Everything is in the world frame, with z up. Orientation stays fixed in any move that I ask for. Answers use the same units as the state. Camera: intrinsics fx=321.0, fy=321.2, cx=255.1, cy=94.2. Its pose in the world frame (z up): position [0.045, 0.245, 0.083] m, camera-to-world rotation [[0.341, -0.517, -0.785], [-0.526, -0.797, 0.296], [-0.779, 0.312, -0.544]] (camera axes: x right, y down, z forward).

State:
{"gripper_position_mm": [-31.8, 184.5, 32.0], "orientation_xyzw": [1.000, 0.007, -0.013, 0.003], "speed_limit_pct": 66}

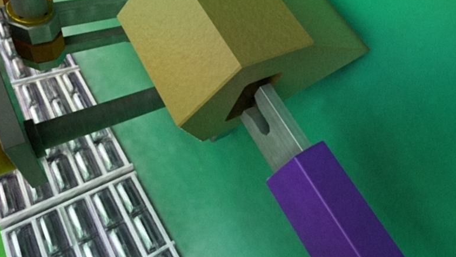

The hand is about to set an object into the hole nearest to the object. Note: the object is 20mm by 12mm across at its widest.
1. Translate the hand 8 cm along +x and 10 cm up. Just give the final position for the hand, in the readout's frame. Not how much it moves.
[48.2, 184.5, 132.0]
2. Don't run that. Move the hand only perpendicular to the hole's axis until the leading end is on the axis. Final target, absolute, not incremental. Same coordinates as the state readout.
[-31.9, 184.5, 31.7]
